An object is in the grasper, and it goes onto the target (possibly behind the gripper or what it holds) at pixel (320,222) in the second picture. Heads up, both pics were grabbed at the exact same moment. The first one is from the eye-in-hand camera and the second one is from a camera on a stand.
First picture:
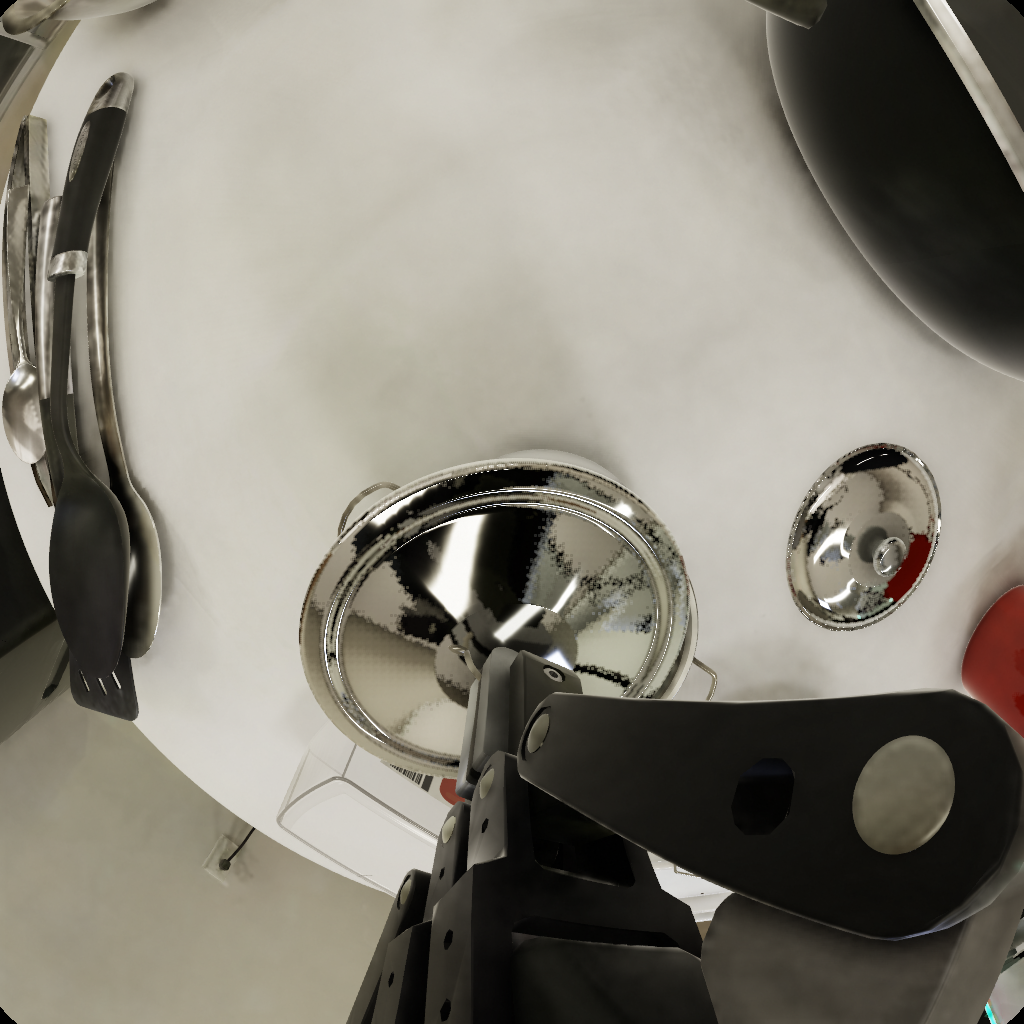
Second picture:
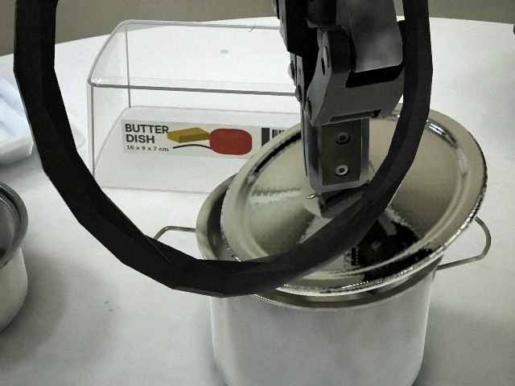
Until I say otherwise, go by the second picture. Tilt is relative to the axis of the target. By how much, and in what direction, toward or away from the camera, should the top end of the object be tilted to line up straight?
7° away from the camera
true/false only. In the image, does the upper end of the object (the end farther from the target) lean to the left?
true
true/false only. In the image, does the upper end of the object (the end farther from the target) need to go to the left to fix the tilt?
false
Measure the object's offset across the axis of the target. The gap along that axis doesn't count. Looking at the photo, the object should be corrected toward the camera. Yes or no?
No
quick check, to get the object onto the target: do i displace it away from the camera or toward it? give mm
away from the camera, 2.9 mm
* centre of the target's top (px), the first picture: [532, 646]
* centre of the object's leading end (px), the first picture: [505, 653]
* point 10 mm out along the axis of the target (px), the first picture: [530, 666]
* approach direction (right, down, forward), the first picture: [0.09, -0.31, 0.95]
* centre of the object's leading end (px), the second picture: [349, 191]
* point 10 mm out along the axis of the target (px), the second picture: [321, 201]
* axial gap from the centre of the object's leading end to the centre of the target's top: 17.2 mm
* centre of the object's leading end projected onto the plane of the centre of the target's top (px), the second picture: [347, 228]
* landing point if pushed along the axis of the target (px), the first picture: [511, 619]
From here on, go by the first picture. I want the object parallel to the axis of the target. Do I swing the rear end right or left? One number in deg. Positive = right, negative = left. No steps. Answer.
-17
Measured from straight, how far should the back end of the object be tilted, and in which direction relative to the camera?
3°, toward the camera
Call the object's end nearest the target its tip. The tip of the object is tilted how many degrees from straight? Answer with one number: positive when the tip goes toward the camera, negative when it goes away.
+3°
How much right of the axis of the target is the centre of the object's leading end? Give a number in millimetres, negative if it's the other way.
-6.9
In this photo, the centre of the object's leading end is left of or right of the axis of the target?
left
